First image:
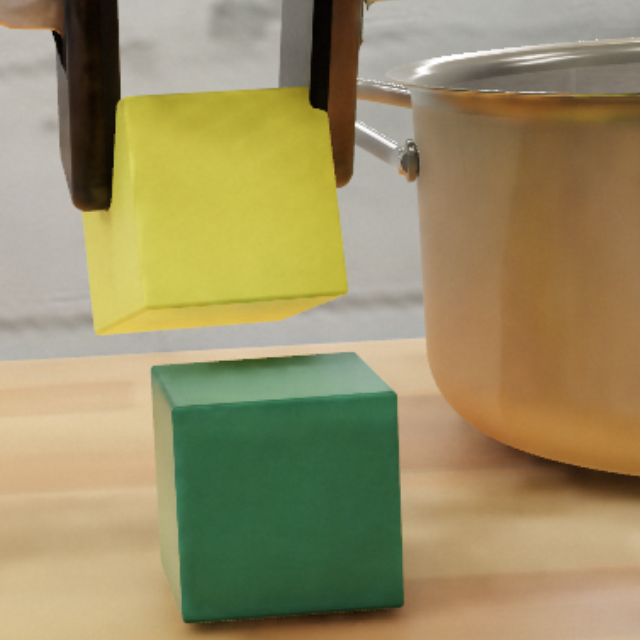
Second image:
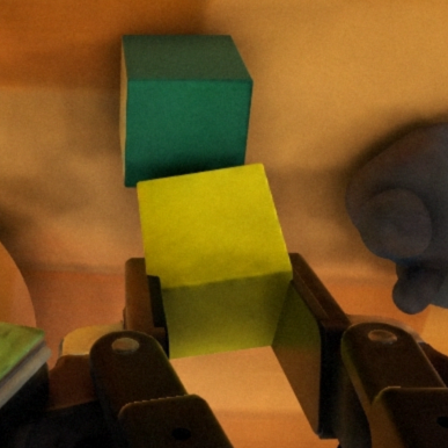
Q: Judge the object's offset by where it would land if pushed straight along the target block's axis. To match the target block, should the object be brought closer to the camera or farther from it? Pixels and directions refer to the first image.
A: Closer

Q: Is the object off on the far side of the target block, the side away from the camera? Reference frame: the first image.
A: Yes

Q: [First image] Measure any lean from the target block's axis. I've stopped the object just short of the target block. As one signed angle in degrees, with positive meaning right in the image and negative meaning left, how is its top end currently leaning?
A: -4°

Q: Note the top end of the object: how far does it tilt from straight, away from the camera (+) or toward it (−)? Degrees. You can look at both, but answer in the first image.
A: 16°

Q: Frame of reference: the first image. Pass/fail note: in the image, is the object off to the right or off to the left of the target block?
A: Off to the left

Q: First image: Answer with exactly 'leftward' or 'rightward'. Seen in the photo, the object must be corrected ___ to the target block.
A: rightward
